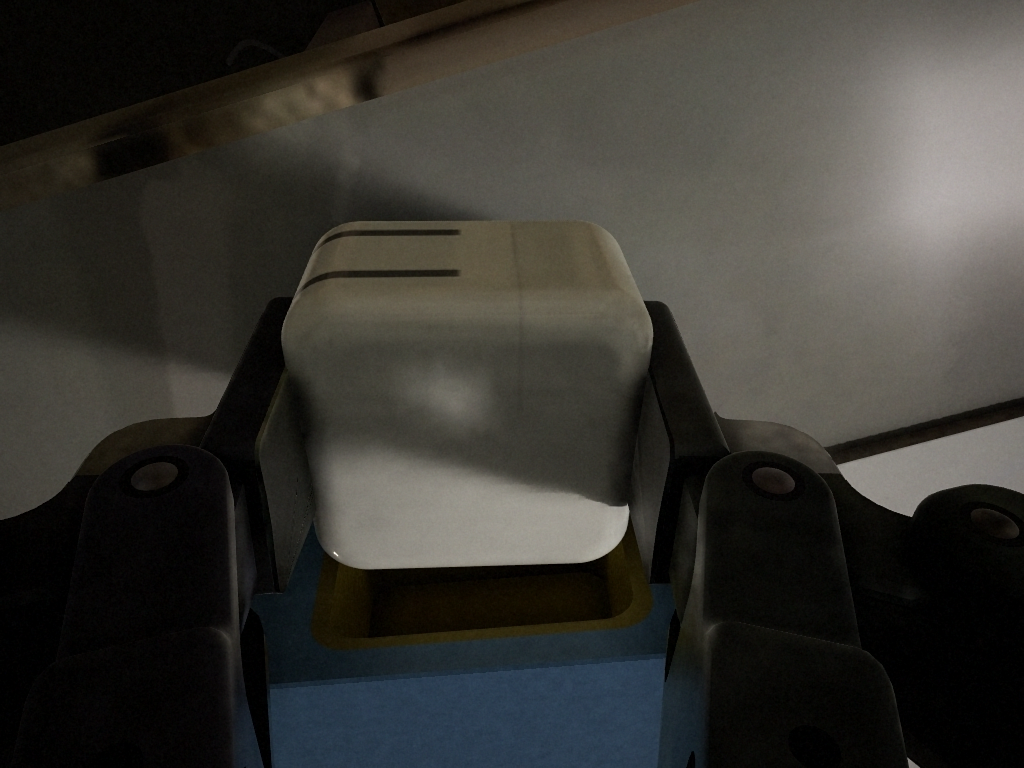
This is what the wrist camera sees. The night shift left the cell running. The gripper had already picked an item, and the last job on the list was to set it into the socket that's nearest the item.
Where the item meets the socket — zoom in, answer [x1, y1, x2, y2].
[90, 150, 690, 750]
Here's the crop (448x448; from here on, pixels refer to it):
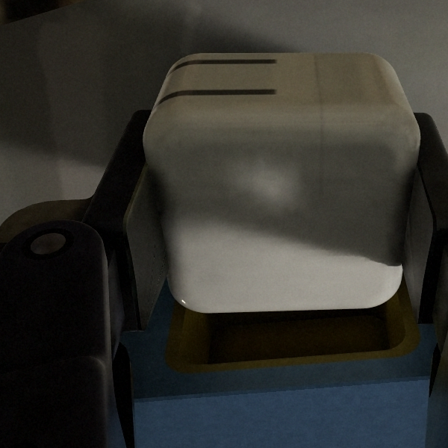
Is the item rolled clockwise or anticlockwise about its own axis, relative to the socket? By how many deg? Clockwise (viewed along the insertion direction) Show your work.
Across its leading end, its midline runs from [194, 272] to [376, 267]
Matched to the socket, that would run from [194, 272] to [376, 267]
So it's rolled about 0°
Answer: 0°
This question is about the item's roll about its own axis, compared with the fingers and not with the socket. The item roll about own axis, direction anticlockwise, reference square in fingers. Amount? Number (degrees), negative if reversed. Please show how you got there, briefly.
Across its leading end, its midline runs from [194, 272] to [376, 267]
Square in the fingers, that would run from [194, 272] to [376, 268]
So it's rolled about 1° anticlockwise
Answer: +1
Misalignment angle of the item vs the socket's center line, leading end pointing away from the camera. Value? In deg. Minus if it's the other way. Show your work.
Leading end at [286, 270]
30 mm back along its center line: [283, 150]
If it were straight, that would be at [272, 155]
The difference has a component of 4.5 px further from the camera
At about 3.07 px/mm, that's 4.5 / 3.07 = 1.5 mm
Its back end leans asin(1.5 / 30) = 3° that way, so its leading end points nearer to the camera
Answer: -3
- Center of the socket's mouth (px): [291, 298]
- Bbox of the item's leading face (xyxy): [185, 229, 386, 319]
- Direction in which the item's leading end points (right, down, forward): [-0.01, 0.83, 0.55]
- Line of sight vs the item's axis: 47°
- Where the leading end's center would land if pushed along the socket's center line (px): [289, 298]
